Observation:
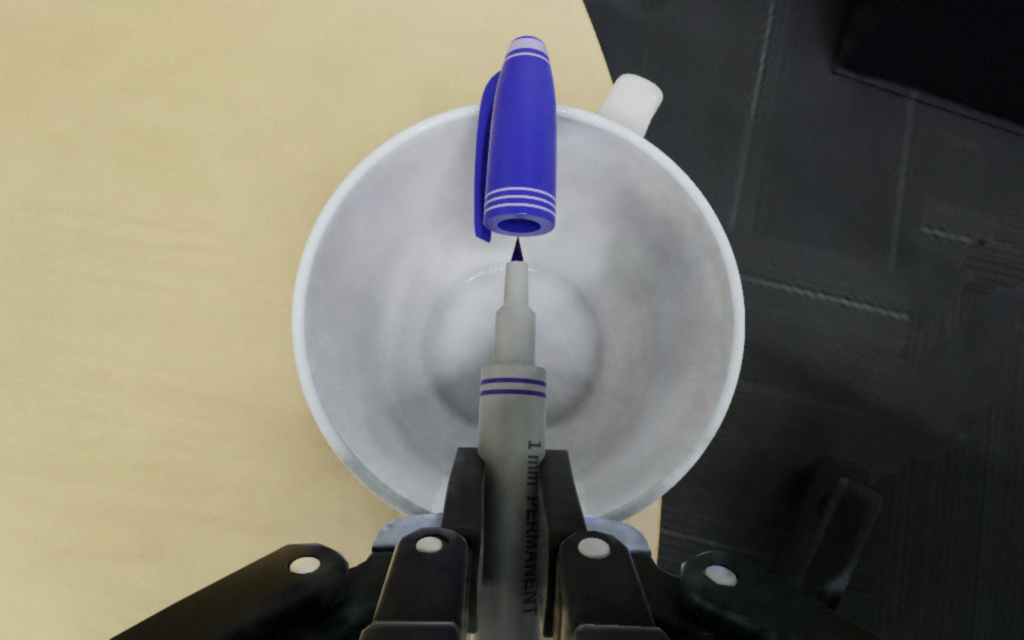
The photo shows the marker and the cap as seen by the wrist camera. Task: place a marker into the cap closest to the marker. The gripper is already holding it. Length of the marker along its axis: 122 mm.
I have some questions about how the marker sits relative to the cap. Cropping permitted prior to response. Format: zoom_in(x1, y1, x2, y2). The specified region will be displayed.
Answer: zoom_in(430, 180, 560, 310)
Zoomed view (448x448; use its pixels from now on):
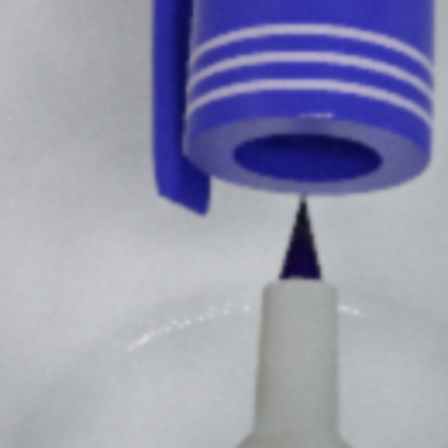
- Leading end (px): (303, 190)
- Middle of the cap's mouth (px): (307, 158)
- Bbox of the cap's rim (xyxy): [232, 133, 382, 181]
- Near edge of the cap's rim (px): (308, 133)
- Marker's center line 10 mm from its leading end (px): (299, 317)
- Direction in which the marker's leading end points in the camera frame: [0.03, -0.97, 0.25]
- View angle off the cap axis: 71°
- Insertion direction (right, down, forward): [0.05, -0.99, 0.16]
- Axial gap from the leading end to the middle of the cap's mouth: 1.5 mm
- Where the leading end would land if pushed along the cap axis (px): (304, 171)

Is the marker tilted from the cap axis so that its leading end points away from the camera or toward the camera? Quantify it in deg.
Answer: Away, 5°

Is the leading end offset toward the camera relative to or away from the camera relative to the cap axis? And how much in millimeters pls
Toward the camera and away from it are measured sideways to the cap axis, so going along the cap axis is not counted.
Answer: Away, 3.0 mm
